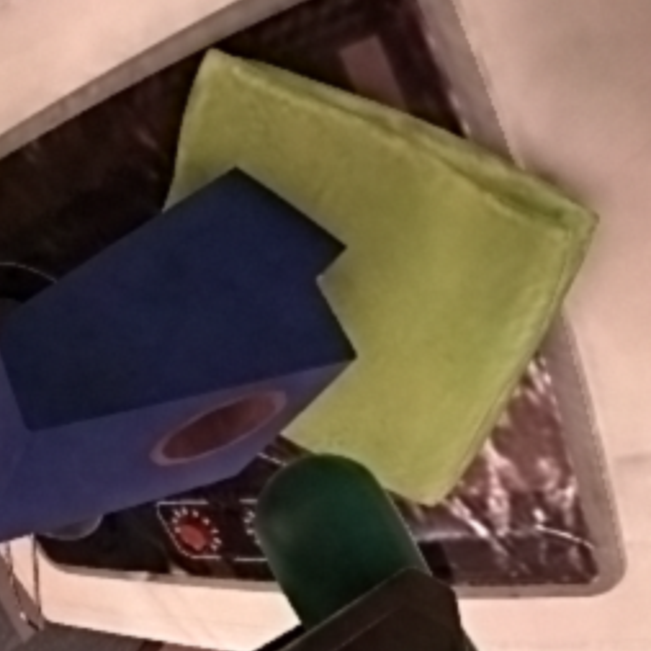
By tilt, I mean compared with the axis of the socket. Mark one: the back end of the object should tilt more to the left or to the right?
left
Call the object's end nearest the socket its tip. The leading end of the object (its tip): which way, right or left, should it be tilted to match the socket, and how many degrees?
Right, 2°
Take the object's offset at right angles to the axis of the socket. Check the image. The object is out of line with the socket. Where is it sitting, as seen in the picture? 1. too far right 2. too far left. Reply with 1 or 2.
1
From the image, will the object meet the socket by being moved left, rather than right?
Yes
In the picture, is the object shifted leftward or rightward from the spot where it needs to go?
It's shifted rightward.
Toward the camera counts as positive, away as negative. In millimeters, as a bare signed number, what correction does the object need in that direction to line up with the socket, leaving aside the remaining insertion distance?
-14
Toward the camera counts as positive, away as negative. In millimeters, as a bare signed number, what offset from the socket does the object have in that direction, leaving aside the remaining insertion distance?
14
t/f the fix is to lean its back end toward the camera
true
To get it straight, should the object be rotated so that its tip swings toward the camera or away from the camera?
Away from the camera
